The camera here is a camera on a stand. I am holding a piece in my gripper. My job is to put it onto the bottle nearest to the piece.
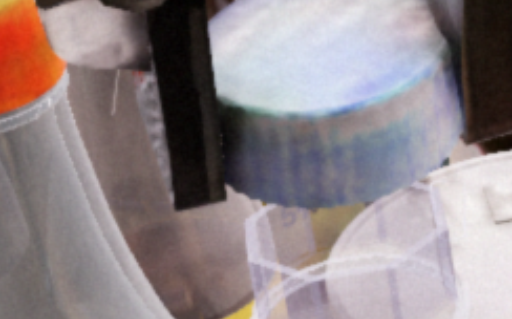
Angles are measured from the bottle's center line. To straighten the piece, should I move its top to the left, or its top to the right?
Top to the left

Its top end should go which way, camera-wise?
Away from the camera.

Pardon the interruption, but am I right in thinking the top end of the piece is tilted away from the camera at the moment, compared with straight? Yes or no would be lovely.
No
